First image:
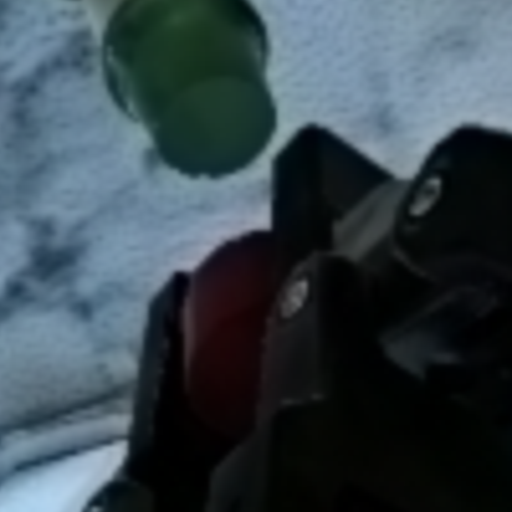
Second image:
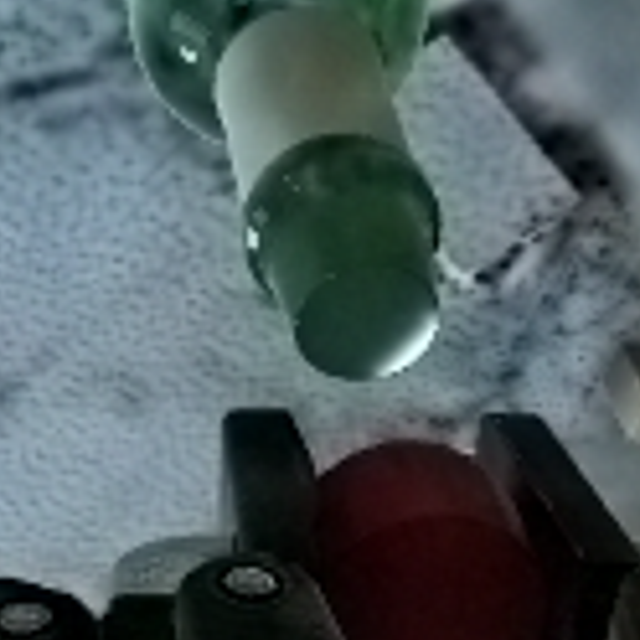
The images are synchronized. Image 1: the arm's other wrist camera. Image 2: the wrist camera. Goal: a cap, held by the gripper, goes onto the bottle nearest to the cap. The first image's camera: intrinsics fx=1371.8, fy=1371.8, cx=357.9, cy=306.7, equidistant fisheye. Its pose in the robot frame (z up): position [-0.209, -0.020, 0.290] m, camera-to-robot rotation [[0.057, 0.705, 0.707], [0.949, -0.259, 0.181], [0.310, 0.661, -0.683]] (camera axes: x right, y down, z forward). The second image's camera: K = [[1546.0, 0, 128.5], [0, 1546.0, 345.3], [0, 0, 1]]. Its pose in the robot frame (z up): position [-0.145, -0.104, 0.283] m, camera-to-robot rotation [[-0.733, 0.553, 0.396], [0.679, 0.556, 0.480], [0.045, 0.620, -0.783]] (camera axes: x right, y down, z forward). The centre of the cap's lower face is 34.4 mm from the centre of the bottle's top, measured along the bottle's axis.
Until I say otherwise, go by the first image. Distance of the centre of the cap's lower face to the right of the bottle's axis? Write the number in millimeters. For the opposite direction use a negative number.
-1

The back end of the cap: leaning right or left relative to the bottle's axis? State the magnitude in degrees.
Left, 10°

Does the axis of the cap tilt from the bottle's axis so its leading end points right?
Yes

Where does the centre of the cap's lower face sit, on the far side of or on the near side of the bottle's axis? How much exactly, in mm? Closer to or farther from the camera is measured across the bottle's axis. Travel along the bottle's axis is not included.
Far side, 2 mm

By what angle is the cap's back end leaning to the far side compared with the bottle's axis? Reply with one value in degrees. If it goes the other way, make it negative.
-9

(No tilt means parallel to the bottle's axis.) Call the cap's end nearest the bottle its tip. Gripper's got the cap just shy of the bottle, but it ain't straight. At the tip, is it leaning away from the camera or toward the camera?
Away

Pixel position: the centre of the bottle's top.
[216, 129]

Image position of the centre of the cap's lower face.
[279, 304]

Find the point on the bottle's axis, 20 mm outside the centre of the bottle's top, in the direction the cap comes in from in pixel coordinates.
[252, 216]

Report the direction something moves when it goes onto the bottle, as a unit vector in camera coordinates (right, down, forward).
[-0.31, -0.66, 0.68]

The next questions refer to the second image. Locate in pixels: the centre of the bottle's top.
[366, 324]

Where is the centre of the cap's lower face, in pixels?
[400, 537]

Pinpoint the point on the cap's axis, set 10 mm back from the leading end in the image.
[417, 593]

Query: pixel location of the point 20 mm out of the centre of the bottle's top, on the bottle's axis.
[397, 436]

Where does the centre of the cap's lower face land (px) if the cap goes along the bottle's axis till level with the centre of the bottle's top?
[348, 331]

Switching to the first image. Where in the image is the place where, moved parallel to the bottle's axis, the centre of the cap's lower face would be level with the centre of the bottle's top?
[213, 143]

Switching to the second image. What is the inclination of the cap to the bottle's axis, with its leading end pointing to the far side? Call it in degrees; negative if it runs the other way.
+13
